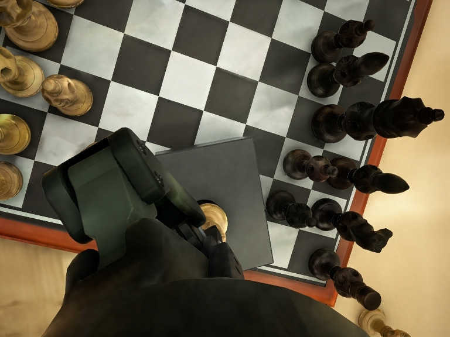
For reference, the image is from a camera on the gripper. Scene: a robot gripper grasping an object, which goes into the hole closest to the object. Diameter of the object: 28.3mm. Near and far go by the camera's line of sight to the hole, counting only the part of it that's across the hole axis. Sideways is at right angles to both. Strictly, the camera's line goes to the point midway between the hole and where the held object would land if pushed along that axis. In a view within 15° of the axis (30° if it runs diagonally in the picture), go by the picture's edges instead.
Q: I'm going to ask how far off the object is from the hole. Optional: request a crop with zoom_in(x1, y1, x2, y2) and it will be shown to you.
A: zoom_in(160, 170, 260, 270)
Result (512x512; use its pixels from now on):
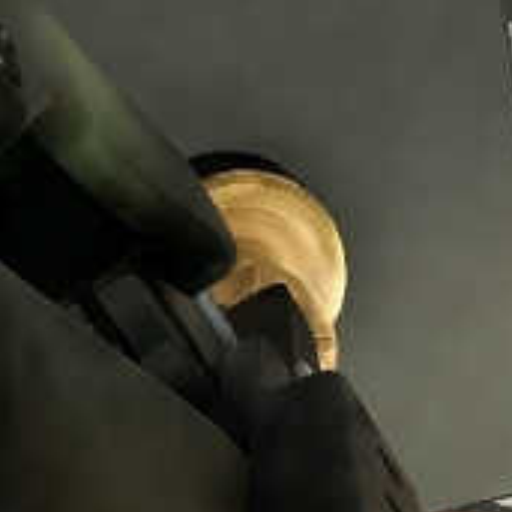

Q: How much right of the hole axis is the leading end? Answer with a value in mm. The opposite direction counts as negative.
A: 2.0

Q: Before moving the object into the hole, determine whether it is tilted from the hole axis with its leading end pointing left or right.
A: Right

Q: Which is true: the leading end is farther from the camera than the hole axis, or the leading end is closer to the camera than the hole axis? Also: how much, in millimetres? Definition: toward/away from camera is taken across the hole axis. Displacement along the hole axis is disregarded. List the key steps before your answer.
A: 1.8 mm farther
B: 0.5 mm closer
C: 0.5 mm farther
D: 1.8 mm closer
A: Leading end at (245, 266), hole at (223, 255)
Gap along the axis ≈ 3.9 mm
Pushed straight in, it lands at (241, 259)
Its miss has a component of 12.1 px farther from the camera
Scale that way ≈ 6.63 px/mm
Offset = 12.1 / 6.63 = 1.8 mm
Final answer: A

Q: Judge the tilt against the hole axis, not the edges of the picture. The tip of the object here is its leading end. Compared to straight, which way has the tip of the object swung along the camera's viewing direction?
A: Away from the camera

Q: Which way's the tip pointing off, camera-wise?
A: Away from the camera.

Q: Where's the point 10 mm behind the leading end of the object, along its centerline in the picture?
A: (245, 282)

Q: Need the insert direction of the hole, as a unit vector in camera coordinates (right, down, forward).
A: [-0.19, -0.09, 0.98]

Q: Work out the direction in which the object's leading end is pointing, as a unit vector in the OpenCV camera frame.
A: [-0.05, -0.06, 1.00]
